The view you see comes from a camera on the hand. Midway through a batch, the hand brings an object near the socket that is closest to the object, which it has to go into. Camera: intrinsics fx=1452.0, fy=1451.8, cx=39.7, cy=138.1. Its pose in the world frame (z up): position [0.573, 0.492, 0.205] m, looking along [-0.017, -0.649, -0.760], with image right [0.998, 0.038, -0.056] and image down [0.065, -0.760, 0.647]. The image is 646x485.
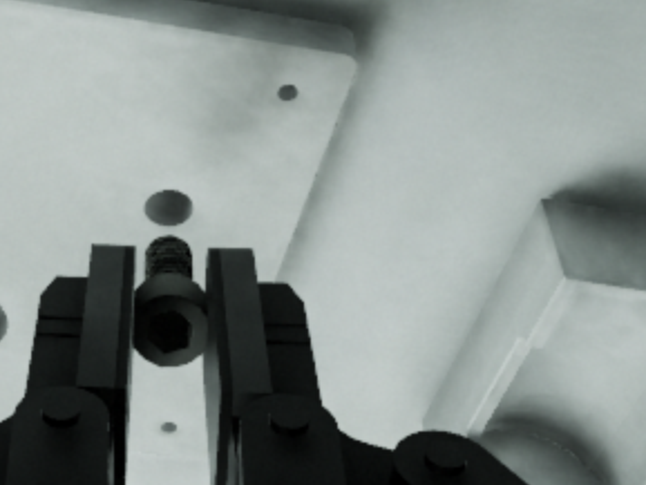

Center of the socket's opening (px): (169, 208)
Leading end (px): (168, 255)
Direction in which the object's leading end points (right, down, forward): [0.07, -0.33, 0.94]
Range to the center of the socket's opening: 26.0 cm
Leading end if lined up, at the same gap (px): (170, 275)
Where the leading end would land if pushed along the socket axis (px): (167, 188)

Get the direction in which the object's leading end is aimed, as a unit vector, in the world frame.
[0.04, -0.35, -0.93]

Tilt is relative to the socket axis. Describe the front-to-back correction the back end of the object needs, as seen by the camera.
Leaning away from the camera

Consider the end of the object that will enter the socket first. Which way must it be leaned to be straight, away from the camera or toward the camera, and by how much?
Toward the camera, 20.9°

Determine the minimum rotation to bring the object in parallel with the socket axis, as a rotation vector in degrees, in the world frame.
[21, 2, 0]

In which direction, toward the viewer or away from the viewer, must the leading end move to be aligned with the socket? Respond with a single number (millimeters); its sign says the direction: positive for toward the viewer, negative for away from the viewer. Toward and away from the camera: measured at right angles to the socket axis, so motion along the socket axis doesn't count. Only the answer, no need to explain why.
-4.8

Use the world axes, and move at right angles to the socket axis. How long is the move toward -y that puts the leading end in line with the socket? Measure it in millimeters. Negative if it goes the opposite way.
4.8
